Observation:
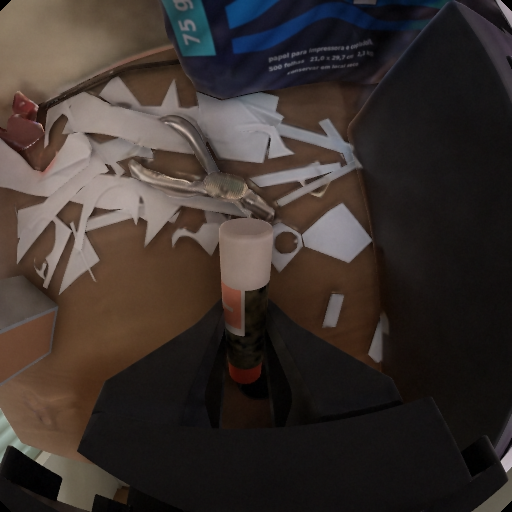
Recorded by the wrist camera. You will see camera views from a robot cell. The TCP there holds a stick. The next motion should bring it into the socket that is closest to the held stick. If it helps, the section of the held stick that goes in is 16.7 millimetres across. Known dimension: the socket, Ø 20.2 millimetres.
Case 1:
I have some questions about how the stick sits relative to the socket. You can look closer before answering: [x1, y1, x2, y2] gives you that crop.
[180, 270, 330, 420]
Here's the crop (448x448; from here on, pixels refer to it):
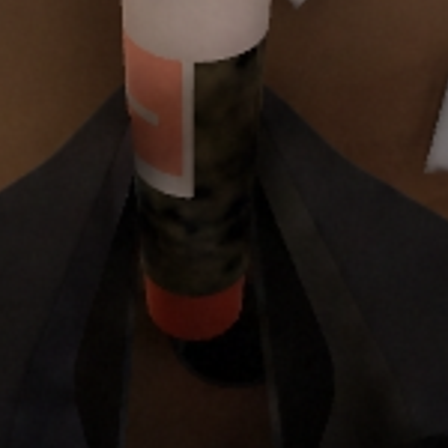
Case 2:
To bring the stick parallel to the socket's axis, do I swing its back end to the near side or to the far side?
near side
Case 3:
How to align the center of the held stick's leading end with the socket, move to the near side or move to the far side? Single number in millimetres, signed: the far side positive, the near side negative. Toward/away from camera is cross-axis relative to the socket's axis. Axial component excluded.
-5.2
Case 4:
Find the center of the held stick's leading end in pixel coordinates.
(194, 304)
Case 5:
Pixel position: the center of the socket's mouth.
(234, 332)
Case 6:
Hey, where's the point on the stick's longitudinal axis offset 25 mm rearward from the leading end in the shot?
(194, 215)
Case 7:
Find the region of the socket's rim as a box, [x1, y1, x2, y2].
[176, 285, 291, 383]
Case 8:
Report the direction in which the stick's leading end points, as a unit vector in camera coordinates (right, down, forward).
[-0.03, 0.88, 0.48]
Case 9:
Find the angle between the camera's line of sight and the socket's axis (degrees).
28
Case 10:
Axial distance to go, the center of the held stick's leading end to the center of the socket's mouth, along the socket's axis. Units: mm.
0.9 mm
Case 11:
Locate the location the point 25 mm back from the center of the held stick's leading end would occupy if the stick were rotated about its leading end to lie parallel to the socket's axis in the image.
(194, 223)
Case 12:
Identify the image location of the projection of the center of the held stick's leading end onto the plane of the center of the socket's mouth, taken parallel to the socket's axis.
(194, 306)
